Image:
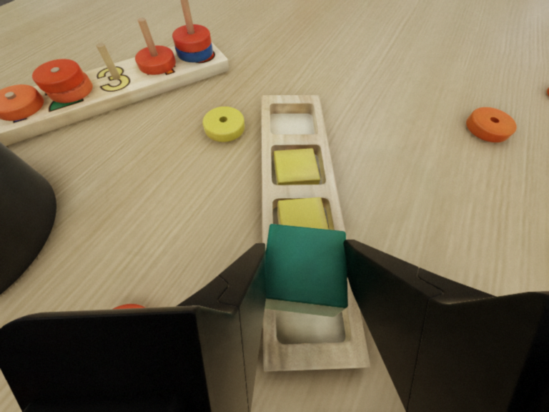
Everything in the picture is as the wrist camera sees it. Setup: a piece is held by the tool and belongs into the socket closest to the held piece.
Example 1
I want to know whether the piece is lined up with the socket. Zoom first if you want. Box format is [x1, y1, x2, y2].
[200, 200, 370, 370]
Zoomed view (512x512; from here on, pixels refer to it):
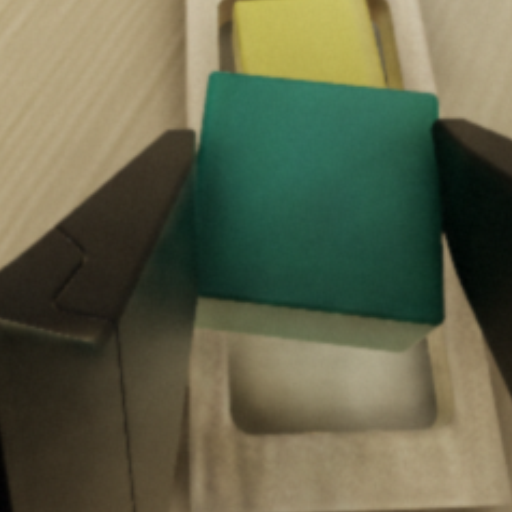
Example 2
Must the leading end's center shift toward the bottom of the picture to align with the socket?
Yes
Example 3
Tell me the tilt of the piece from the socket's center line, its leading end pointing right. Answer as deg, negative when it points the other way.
1
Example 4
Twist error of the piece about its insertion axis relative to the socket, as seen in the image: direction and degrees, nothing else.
clockwise 8°
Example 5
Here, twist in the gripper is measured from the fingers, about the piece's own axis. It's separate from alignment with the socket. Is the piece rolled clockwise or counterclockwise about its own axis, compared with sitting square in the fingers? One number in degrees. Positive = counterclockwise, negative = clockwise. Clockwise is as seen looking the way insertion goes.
-9
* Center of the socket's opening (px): [333, 312]
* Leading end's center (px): [302, 236]
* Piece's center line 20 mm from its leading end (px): [314, 196]
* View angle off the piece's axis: 16°
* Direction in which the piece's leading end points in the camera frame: [0.00, 0.52, 0.86]
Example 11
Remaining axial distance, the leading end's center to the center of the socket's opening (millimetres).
Unclear from nearly end-on: roughly 16 to 33 mm. A look from the side would settle it.
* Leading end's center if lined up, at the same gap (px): [355, 281]
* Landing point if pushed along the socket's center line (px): [288, 272]
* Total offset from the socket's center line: 10.7 mm
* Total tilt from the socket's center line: 1°
